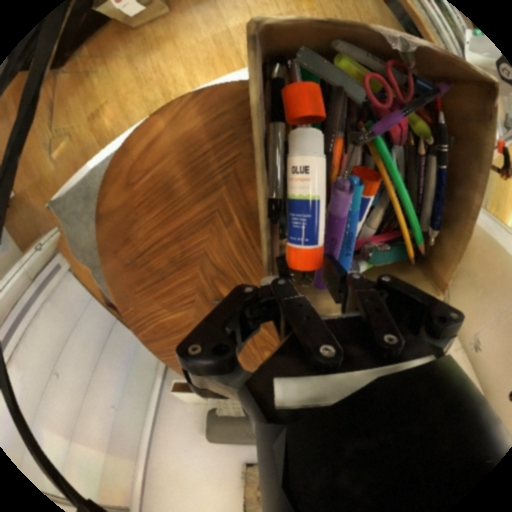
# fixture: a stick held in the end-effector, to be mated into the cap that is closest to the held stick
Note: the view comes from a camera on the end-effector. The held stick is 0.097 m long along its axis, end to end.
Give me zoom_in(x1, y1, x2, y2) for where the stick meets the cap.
zoom_in(200, 90, 400, 290)
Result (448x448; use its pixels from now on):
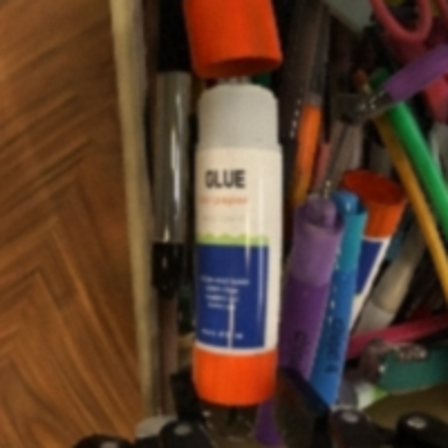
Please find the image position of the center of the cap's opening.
[238, 68]
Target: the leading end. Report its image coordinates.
[236, 92]
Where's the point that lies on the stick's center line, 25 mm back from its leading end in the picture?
[239, 169]
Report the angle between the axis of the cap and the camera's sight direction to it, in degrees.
76
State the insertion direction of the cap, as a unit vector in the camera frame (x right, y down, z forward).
[-0.16, -0.93, -0.32]
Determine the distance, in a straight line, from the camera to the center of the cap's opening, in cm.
16.2 cm
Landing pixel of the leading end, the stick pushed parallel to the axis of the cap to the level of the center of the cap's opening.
[232, 68]
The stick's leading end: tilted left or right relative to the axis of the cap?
Right
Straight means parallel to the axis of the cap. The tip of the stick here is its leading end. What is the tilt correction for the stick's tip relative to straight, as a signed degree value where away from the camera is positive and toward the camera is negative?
-5°
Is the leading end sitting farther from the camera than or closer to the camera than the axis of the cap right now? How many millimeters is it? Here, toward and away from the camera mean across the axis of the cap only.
Hard to tell from this view: probably between 8.0 mm closer and 5.0 mm farther. I'd look again from closer, or from another side.
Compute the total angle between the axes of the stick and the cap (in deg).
8
